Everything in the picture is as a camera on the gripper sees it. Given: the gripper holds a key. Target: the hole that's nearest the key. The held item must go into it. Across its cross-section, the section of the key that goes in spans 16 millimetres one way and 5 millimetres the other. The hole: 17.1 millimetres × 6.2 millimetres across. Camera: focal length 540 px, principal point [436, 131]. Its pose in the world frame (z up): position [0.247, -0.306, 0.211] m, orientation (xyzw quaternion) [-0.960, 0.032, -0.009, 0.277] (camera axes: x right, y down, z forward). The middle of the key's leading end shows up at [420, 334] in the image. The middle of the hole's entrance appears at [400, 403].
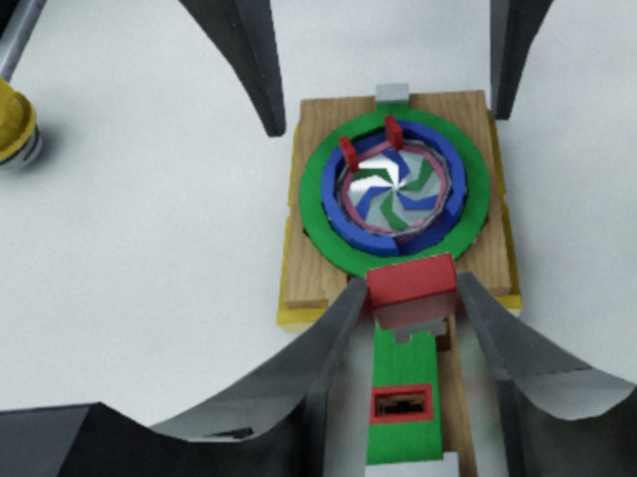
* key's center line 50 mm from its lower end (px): [412, 281]
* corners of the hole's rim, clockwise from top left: [375, 395], [424, 391], [425, 412], [375, 415]
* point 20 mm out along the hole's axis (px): [397, 397]
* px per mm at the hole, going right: 2.8
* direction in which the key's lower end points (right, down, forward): [0.01, 0.57, 0.82]

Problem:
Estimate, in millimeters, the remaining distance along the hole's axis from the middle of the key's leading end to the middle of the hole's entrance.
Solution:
Unclear from nearly end-on: about 28 to 50 mm. A look from the side would help.
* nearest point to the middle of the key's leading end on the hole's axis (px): [394, 392]
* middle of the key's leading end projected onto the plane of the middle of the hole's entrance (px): [422, 353]

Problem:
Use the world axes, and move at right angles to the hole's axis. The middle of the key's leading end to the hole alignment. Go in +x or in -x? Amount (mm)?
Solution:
-x, 8.6 mm

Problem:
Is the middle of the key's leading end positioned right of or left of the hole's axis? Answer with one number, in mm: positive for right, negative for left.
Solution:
7.5

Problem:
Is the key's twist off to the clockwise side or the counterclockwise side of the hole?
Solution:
counterclockwise

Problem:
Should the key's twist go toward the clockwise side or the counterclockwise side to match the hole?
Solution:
clockwise

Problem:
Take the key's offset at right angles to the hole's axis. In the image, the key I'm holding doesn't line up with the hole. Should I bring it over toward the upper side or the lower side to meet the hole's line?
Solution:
lower

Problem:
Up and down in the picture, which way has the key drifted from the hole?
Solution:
Up

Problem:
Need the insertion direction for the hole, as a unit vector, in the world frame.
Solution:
[0.00, 0.00, -1.00]

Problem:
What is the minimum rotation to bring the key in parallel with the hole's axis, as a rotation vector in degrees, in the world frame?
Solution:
[3, 0, 0]

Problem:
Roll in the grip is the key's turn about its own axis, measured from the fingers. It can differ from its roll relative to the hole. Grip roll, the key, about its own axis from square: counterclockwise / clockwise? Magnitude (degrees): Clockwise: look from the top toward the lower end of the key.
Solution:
counterclockwise, 9.5 degrees

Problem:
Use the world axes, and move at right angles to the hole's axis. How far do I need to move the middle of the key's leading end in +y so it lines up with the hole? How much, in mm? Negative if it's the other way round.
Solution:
-16.3

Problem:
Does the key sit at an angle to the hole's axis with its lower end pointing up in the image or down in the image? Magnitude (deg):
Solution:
down, 2.5 degrees

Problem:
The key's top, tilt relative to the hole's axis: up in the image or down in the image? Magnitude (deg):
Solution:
up, 2.5 degrees
